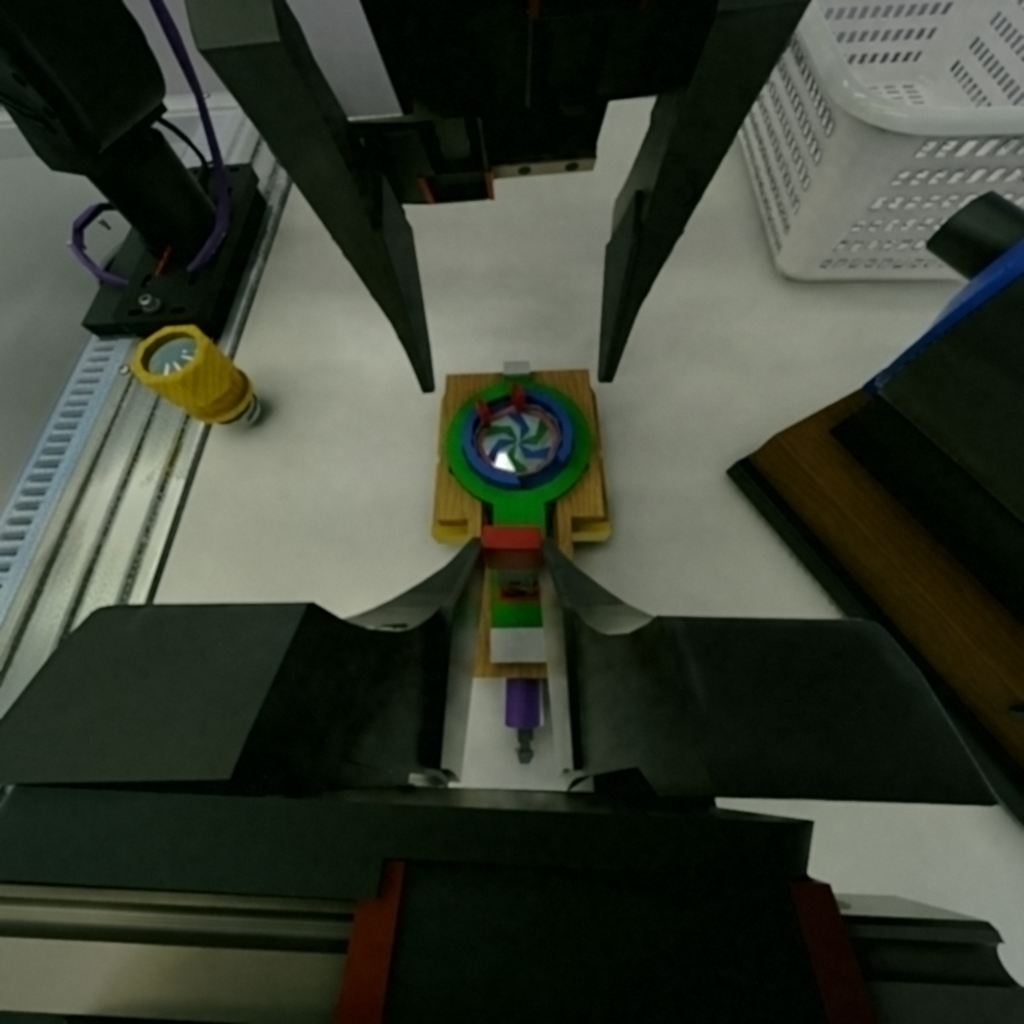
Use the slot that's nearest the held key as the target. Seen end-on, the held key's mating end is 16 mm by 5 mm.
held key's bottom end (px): (514, 585)
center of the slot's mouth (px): (520, 590)
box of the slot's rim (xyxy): [502, 583, 538, 597]
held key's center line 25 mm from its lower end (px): (513, 565)
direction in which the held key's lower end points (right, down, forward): [0.03, 0.51, 0.86]
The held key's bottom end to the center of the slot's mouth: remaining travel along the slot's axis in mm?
Hard to tell when looking along the axis: probably 0 to 19 mm. A side view would settle it.
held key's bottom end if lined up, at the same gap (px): (520, 588)
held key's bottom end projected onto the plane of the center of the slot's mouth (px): (515, 586)
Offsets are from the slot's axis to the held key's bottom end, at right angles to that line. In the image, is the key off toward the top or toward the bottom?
Top
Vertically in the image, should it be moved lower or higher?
Lower
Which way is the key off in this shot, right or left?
It's off to the left.
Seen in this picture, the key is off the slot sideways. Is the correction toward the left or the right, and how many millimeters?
Toward the right, 2.5 mm
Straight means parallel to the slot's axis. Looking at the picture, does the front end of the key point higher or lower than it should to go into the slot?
lower
